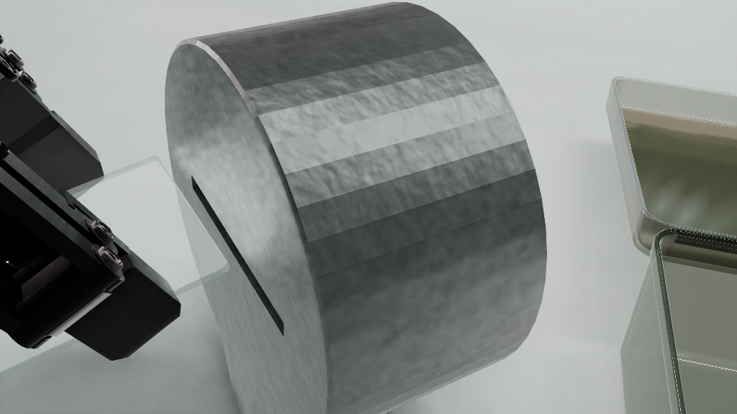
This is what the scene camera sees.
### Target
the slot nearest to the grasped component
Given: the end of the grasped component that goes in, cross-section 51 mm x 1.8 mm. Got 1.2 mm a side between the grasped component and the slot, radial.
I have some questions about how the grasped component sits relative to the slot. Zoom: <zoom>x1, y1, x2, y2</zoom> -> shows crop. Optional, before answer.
<zoom>10, 50, 360, 400</zoom>
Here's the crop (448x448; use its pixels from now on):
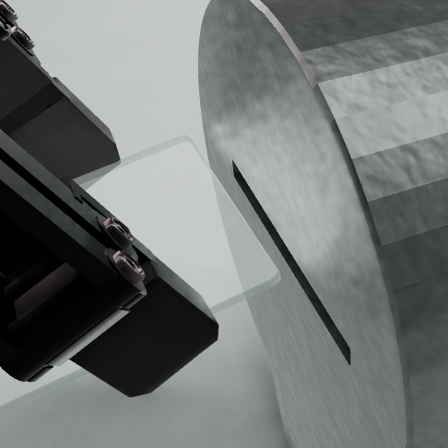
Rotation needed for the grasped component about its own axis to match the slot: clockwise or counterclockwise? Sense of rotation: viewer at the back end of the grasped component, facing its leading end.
clockwise
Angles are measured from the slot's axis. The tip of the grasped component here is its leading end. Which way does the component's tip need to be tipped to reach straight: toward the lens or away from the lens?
Away from the lens, by 6°.
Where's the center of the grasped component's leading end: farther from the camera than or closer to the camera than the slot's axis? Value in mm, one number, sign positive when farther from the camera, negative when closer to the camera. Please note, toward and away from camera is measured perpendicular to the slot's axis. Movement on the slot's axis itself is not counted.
17.4
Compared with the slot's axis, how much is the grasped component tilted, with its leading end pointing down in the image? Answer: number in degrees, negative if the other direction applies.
-8
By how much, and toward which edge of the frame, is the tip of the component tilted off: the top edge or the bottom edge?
8° toward the top edge
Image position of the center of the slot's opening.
(285, 253)
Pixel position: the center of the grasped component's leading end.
(231, 200)
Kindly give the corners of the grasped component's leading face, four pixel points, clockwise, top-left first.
(188, 132), (281, 273), (283, 281), (191, 139)
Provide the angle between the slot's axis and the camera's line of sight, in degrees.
76
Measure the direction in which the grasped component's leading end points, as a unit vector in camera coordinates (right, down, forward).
[0.85, -0.41, 0.33]
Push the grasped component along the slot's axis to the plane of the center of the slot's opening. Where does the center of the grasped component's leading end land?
(244, 196)
